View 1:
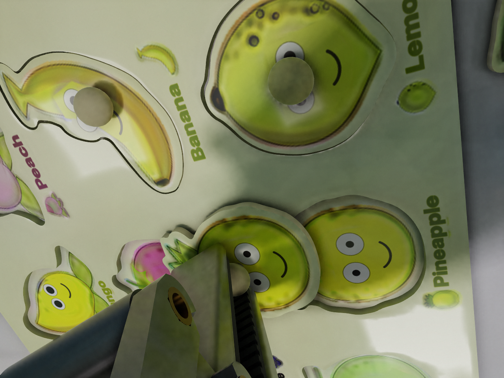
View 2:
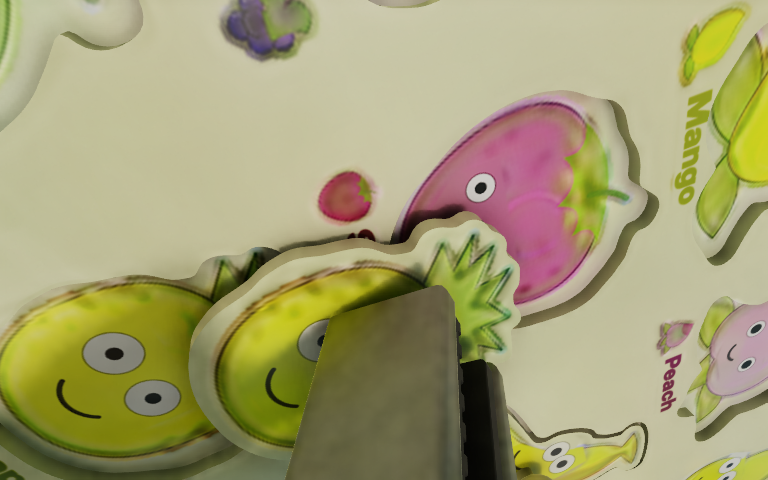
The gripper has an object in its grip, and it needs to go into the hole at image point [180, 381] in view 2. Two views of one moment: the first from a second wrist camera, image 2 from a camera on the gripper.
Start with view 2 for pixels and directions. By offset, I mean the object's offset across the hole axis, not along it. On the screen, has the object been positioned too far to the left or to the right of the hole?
It has been positioned too far to the right.
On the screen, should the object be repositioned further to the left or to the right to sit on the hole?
It should be repositioned further to the left.
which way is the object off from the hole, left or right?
right
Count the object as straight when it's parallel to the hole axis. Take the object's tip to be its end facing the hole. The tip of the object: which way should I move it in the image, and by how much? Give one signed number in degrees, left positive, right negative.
-2°
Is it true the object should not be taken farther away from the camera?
No
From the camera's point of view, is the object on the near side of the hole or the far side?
The near side.
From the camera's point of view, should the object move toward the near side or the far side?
Toward the far side.
